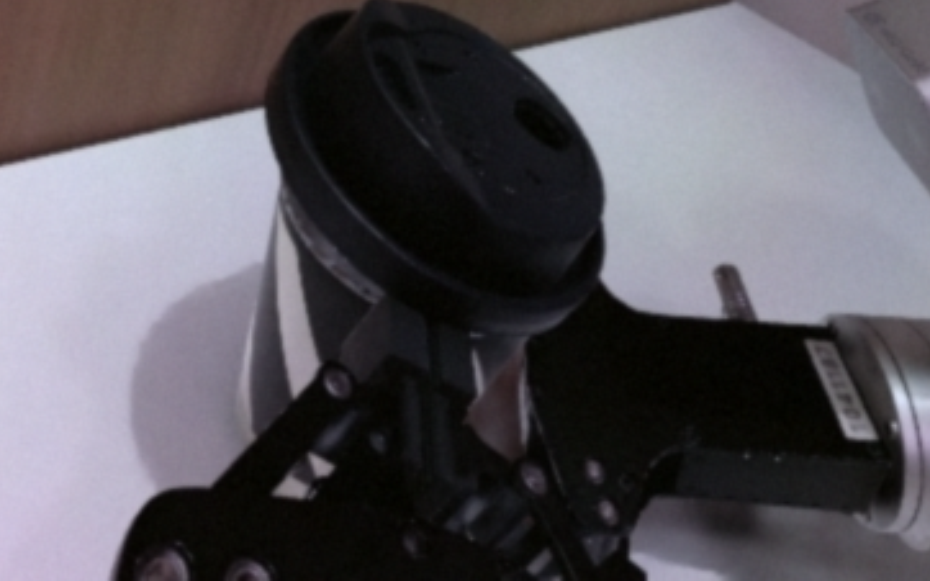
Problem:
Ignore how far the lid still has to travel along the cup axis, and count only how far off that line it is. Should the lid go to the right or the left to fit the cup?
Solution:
It should go to the right.
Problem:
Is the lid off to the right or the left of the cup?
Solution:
It's off to the left.
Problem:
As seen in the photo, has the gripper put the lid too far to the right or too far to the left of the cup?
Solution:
It has put it too far to the left.
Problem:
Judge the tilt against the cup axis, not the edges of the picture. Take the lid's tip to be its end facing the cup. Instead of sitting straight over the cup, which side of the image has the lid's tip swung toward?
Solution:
Left
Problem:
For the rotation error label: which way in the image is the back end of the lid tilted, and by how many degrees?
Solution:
Right, 12°
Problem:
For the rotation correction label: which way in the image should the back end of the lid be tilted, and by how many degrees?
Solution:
Left, 12°
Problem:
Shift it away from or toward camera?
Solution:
Away
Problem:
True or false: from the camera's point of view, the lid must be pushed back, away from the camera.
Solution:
True
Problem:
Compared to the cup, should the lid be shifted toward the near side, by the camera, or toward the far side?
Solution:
Toward the far side, 23.2 mm.
